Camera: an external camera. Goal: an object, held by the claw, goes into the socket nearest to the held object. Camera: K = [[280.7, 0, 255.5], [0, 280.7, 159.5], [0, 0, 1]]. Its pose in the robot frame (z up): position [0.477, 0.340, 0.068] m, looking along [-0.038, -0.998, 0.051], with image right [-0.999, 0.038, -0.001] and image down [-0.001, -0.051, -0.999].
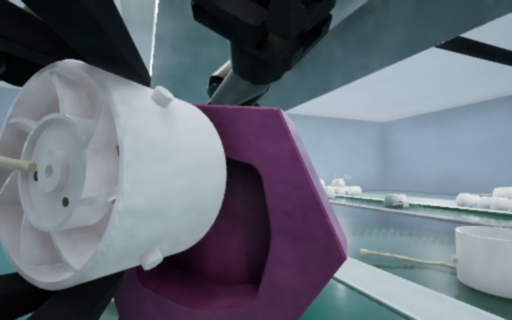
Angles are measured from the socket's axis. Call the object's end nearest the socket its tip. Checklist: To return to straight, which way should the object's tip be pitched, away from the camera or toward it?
The tip should be pitched 8° away from the camera.
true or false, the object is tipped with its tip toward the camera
true
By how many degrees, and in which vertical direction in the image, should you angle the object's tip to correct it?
3° up
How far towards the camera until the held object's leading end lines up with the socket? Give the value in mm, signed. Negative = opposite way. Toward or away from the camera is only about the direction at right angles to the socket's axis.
+5.7
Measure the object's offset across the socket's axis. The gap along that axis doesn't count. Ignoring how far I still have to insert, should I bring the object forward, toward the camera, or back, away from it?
I should bring it forward.
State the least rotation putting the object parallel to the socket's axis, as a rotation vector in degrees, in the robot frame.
[-2, 1, 9]
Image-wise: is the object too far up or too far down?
Too far up
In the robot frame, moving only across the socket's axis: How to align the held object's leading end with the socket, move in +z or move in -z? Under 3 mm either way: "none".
-z
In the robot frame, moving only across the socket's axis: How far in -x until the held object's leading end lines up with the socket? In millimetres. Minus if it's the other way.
+8.4
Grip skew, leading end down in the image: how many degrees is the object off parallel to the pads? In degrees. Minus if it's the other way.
0
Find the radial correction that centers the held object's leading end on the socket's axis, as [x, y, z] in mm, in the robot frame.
[-8.4, 3.1, -17.9]
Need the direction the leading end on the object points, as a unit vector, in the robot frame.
[-0.48, -0.88, -0.03]
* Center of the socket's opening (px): (195, 229)
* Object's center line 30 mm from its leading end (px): (63, 171)
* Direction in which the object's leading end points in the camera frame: [0.44, 0.08, 0.89]
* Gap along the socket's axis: 6.4 mm
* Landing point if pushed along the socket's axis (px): (172, 175)
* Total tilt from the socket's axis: 9°
